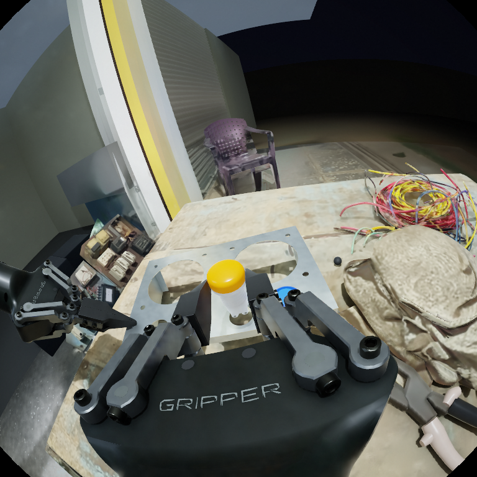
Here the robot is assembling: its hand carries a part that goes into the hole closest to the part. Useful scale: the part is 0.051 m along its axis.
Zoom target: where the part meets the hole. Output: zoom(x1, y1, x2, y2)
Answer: zoom(180, 260, 280, 360)
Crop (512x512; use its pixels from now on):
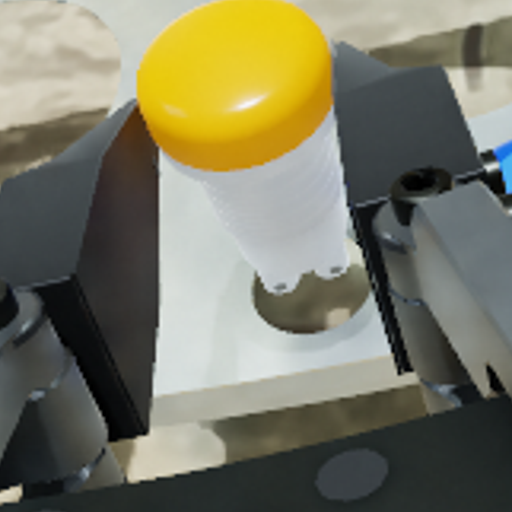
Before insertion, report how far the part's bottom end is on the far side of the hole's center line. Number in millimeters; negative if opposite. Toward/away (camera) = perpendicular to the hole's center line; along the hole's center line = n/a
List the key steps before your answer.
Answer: Leading end at [304, 261], hole at [311, 281]
Gap along the axis ≈ 8.1 mm
Pushed straight in, it lands at [315, 288]
Its miss has a component of 7.5 px toward the camera
Scale that way ≈ 4.61 px/mm
Offset = 7.5 / 4.61 = 1.6 mm
Answer: -1.6
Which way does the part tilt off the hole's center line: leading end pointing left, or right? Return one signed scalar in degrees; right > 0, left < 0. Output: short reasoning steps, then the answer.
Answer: Leading end at [304, 261]
50 mm back along its center line: [223, 49]
If it were straight, that would be at [218, 46]
The difference has a component of 3.7 px right
At about 7.44 px/mm, that's 3.7 / 7.44 = 0.5 mm
Its tail end leans asin(0.5 / 50) = 1° that way, so its leading end points left
Answer: -1
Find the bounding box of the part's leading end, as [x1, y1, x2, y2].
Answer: [257, 223, 352, 300]
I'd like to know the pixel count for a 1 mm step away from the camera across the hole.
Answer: 4.6
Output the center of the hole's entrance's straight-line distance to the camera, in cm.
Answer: 19.4 cm
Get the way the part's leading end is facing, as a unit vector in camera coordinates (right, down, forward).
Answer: [0.22, 0.79, 0.57]
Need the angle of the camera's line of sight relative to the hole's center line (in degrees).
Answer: 37°
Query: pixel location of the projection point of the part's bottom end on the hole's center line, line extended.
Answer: [300, 254]
